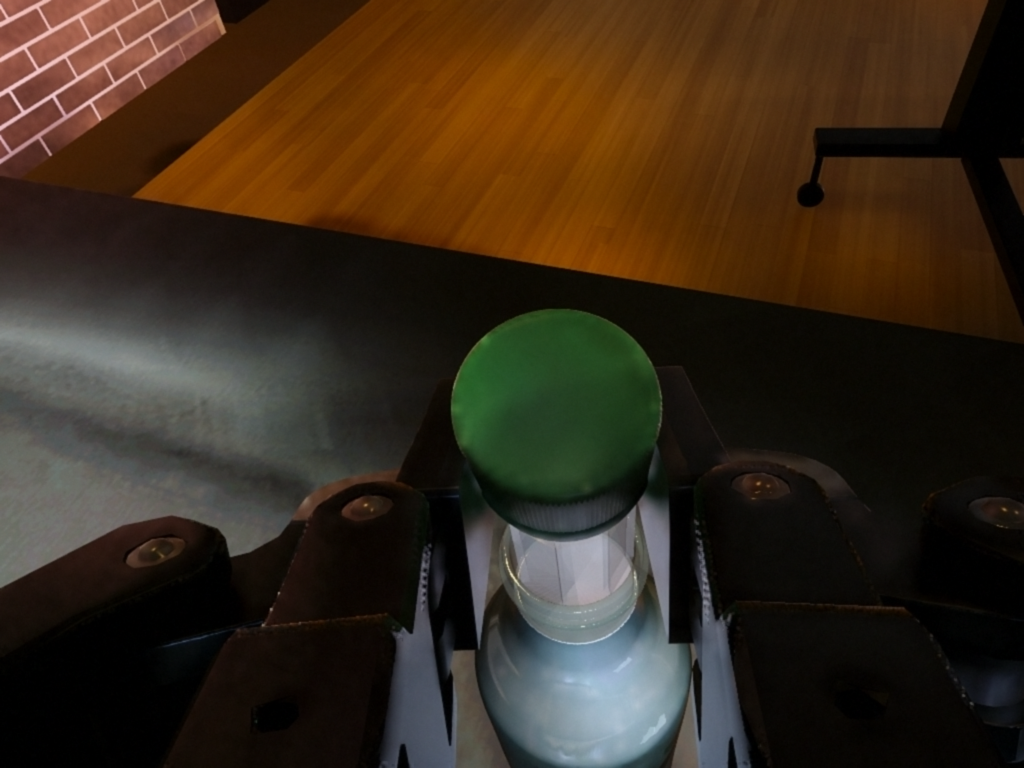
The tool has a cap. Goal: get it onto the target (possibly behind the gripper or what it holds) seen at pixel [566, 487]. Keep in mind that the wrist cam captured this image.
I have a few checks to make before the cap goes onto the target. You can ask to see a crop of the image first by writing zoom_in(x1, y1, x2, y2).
zoom_in(360, 220, 760, 620)
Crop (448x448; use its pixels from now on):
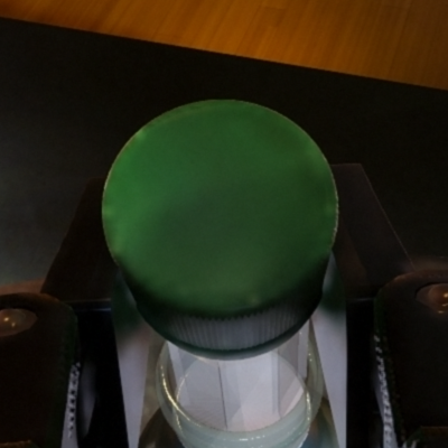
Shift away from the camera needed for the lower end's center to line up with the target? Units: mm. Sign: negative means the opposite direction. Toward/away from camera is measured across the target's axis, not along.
-2
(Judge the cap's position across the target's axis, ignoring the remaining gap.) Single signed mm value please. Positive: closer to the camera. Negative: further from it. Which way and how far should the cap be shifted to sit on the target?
2
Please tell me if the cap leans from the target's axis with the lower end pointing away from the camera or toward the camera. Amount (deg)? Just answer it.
away, 17°
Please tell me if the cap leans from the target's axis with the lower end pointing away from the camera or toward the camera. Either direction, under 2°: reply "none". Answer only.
away
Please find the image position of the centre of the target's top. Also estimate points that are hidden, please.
(230, 300)
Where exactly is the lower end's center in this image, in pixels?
(226, 265)
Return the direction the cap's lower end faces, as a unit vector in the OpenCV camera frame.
[0.10, 0.40, 0.91]
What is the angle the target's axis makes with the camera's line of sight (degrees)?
33°
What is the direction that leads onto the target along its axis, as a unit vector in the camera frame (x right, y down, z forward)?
[0.10, 0.65, 0.75]
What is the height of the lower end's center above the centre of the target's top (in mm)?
6 mm
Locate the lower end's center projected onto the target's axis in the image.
(228, 276)
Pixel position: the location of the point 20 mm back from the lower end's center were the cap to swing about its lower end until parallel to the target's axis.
(218, 161)
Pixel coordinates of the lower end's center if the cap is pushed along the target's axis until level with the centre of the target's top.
(228, 289)
